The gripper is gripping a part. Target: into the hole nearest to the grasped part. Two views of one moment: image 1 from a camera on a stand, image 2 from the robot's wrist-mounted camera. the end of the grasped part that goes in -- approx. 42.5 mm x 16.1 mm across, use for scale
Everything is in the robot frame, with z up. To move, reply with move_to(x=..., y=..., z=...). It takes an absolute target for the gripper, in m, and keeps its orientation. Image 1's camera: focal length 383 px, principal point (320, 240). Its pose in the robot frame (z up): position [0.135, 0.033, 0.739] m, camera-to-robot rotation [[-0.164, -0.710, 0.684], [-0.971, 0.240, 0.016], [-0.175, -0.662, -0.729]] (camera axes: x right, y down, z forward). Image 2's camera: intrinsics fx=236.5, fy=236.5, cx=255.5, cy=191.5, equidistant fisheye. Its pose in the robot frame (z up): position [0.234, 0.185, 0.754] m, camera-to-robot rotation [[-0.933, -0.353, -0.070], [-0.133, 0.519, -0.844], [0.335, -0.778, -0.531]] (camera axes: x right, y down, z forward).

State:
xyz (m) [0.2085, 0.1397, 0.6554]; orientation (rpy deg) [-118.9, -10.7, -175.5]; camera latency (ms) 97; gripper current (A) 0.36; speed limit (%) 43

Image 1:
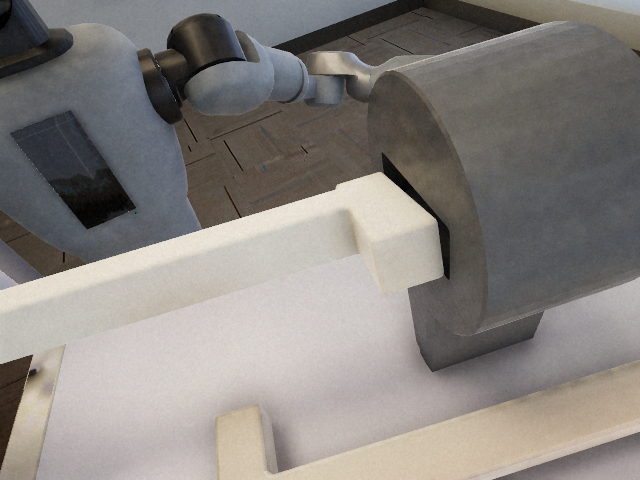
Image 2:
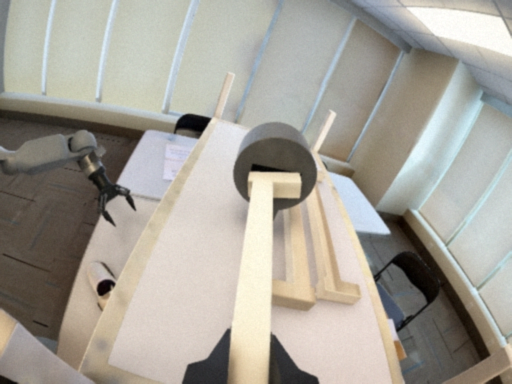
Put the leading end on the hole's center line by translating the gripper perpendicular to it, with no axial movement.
move_to(x=0.2086, y=0.1397, z=0.6579)
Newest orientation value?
[-118.9, -10.7, -175.5]
